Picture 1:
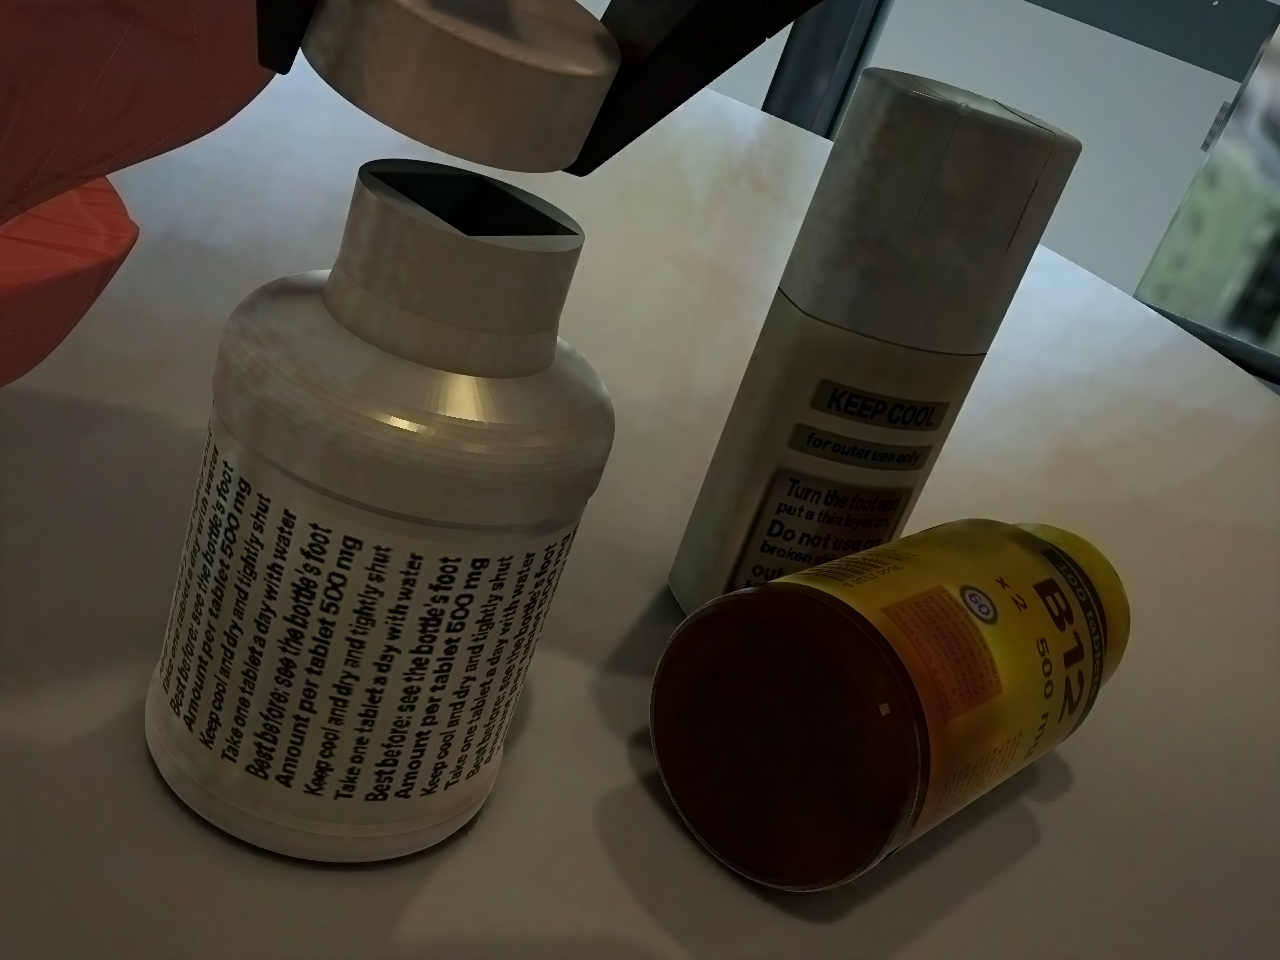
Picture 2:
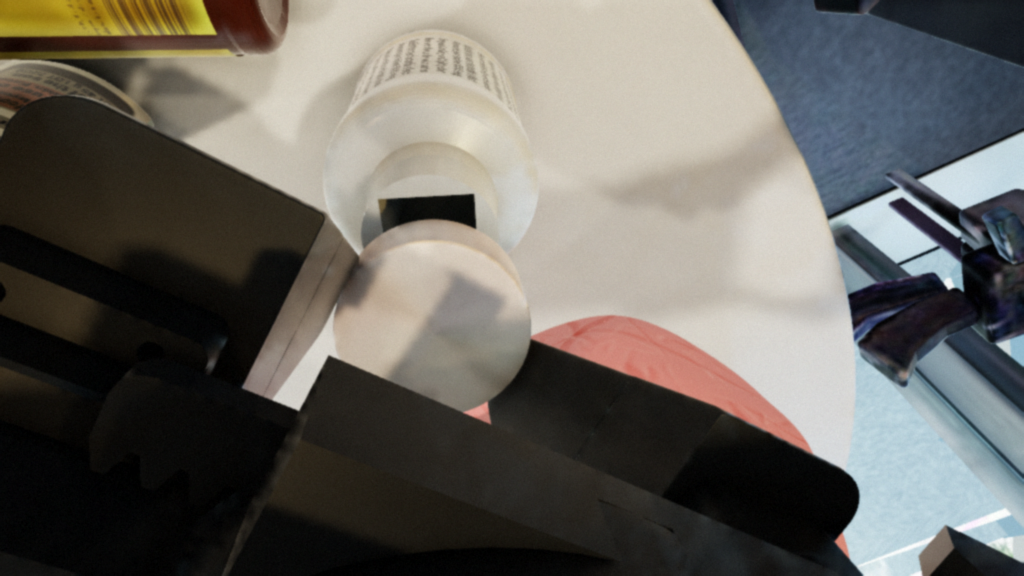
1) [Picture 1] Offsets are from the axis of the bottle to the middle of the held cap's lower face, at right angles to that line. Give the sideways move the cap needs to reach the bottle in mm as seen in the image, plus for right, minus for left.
+7.6 mm
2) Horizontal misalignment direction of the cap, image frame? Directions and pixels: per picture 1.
left
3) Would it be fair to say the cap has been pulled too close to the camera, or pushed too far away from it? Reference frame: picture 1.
pushed
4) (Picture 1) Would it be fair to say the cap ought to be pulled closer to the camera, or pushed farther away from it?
pulled
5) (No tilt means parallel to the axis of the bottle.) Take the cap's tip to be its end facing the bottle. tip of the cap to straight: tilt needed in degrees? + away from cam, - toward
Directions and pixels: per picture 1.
-8°
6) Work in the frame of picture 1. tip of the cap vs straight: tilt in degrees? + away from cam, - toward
+8°
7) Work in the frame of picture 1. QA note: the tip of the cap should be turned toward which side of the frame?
Right
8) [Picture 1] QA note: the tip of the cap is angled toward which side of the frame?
Left
